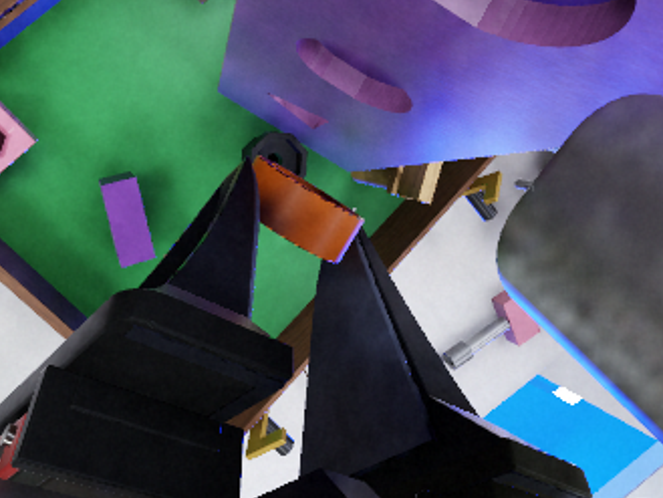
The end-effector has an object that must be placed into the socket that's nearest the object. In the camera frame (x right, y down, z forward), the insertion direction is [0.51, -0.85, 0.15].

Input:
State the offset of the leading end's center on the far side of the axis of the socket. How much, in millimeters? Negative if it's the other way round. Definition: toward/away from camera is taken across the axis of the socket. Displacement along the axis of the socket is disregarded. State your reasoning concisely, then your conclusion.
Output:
Leading end at [310, 186], socket at [352, 77]
Gap along the axis ≈ 30.4 mm
Pushed straight in, it lands at [366, 90]
Its miss has a component of 4.6 px away from the camera
Scale that way ≈ 1.07 px/mm
Offset = 4.6 / 1.07 = 4.3 mm
So: 4.3
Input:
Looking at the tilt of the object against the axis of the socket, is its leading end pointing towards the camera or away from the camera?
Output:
towards
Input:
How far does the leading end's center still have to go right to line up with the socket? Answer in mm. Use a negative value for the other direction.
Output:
-5.1
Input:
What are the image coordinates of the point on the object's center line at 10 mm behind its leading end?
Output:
[291, 219]
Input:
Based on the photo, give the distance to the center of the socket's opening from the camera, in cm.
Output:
16.0 cm
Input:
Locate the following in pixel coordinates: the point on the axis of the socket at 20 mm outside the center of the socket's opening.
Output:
[315, 141]
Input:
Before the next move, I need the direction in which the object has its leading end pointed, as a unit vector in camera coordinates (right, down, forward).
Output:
[0.52, -0.85, -0.01]
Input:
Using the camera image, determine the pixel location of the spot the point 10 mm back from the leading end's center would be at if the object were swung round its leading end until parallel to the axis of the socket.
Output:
[291, 219]
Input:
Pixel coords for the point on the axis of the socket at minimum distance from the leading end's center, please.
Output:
[294, 175]
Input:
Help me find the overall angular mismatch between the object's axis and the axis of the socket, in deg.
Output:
9
